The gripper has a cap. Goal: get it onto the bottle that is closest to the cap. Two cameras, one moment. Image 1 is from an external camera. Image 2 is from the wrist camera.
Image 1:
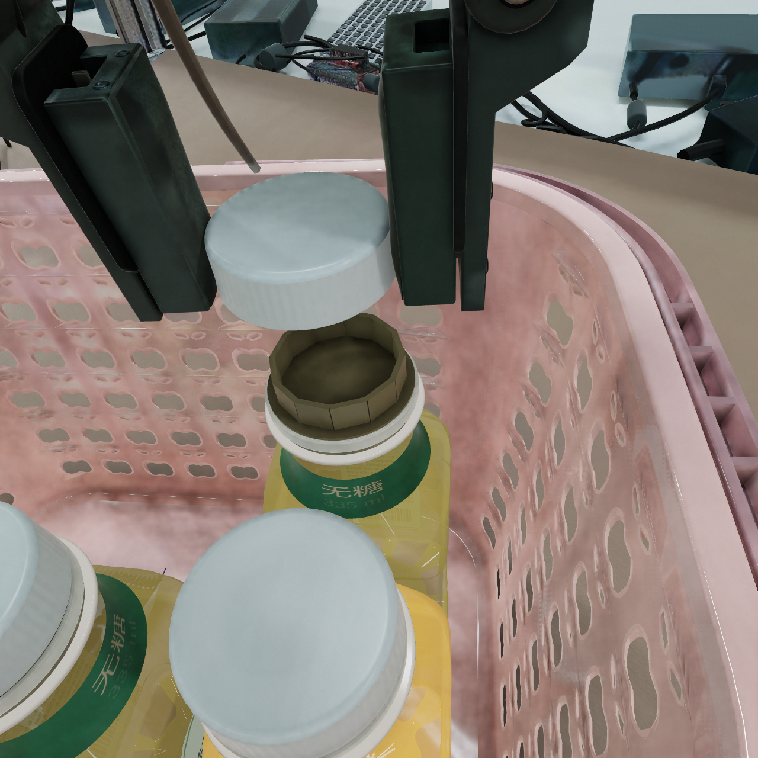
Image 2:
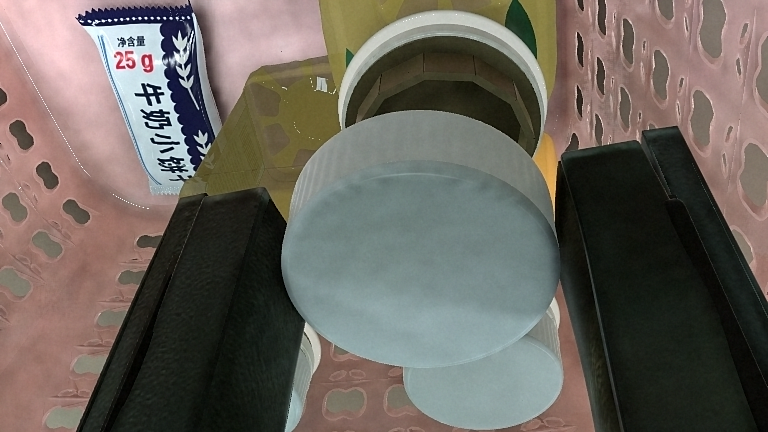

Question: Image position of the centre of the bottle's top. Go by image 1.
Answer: (336, 354)

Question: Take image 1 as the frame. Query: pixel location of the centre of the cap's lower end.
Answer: (308, 269)

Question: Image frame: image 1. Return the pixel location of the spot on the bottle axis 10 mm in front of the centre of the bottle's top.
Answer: (330, 324)

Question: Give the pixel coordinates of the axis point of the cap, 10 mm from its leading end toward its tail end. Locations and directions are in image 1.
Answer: (299, 229)

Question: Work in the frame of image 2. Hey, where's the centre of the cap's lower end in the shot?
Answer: (419, 223)

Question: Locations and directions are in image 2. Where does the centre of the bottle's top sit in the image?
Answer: (442, 155)

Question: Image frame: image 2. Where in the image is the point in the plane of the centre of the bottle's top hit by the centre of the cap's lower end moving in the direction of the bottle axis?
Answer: (421, 144)

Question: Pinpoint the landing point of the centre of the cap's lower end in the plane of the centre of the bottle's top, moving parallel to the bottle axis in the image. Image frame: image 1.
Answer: (324, 346)

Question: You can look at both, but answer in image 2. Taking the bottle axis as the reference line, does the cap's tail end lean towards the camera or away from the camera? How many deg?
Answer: away, 1 deg

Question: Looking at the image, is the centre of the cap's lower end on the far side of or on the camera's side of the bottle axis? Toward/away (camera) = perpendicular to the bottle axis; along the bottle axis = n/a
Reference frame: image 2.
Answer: camera's side

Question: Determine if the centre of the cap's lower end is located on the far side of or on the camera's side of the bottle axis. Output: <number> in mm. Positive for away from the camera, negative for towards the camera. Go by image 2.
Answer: -2.4

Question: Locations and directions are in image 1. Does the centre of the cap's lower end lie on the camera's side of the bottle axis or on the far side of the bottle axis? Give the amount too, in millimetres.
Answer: far side, 3.8 mm

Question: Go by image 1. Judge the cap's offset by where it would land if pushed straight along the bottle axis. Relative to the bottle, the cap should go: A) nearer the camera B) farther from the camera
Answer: A

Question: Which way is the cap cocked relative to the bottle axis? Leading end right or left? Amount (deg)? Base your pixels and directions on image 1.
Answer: 0 deg
